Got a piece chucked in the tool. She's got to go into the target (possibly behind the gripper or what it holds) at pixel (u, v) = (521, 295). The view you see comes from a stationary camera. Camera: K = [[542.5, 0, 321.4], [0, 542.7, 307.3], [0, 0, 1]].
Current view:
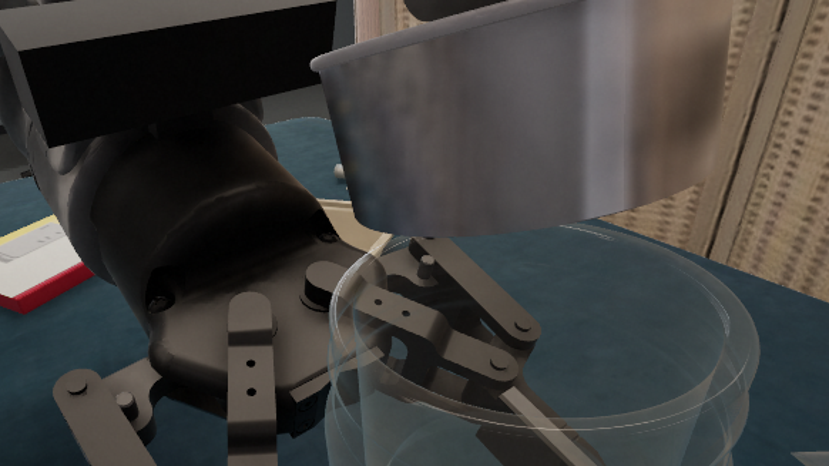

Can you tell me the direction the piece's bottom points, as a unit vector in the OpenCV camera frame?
[0.23, 0.90, 0.38]
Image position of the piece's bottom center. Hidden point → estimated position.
(515, 180)
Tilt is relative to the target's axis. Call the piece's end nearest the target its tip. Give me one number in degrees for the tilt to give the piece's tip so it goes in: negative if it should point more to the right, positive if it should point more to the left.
+9°
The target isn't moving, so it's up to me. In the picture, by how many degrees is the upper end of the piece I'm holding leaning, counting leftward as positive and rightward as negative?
9°
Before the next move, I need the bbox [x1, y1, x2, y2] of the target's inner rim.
[353, 226, 727, 414]
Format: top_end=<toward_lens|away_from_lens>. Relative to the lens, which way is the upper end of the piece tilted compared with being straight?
top_end=away_from_lens
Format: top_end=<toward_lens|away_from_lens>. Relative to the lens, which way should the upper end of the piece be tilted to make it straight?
top_end=toward_lens
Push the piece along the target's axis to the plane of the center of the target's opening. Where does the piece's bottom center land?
(506, 290)
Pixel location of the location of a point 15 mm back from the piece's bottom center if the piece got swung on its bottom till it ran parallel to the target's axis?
(524, 68)
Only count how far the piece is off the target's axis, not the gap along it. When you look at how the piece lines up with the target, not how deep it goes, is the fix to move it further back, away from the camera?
No
